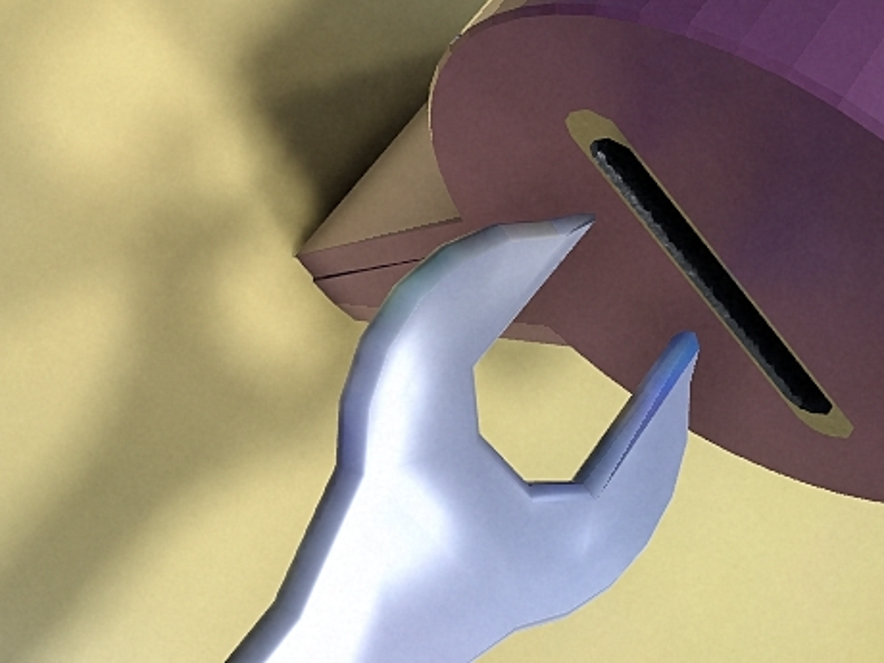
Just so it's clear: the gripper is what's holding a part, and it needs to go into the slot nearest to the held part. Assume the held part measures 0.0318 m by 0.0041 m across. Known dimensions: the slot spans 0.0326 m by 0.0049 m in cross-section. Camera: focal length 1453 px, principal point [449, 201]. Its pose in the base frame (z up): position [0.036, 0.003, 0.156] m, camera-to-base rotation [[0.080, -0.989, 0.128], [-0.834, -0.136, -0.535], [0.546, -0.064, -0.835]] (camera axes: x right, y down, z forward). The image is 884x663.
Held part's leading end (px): [643, 273]
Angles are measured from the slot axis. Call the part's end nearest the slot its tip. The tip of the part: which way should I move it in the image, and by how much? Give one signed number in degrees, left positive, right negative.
3°
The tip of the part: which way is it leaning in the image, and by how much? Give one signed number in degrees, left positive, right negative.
-3°
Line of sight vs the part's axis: 68 deg
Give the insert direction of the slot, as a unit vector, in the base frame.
[0.79, -0.61, 0.00]
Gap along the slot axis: 3 mm
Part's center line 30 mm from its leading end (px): [407, 566]
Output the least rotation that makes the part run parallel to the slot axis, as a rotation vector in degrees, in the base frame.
[4, 5, 0]
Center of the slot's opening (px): [714, 283]
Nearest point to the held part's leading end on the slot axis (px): [693, 314]
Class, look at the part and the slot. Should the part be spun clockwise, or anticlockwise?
anticlockwise
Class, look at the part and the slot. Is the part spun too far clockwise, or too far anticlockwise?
clockwise
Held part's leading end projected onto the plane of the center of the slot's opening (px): [665, 243]
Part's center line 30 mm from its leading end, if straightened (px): [430, 574]
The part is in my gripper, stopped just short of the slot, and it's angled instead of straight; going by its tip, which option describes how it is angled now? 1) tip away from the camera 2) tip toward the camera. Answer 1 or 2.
2
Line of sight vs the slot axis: 61 deg
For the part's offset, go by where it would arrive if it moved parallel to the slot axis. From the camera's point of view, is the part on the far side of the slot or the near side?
The near side
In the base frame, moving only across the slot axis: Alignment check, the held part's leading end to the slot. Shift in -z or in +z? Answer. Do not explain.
+z
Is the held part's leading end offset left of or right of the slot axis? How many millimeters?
Left, 5 mm
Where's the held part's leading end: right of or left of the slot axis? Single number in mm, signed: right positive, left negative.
-5
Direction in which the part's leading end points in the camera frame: [0.63, -0.71, 0.33]
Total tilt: 6 deg
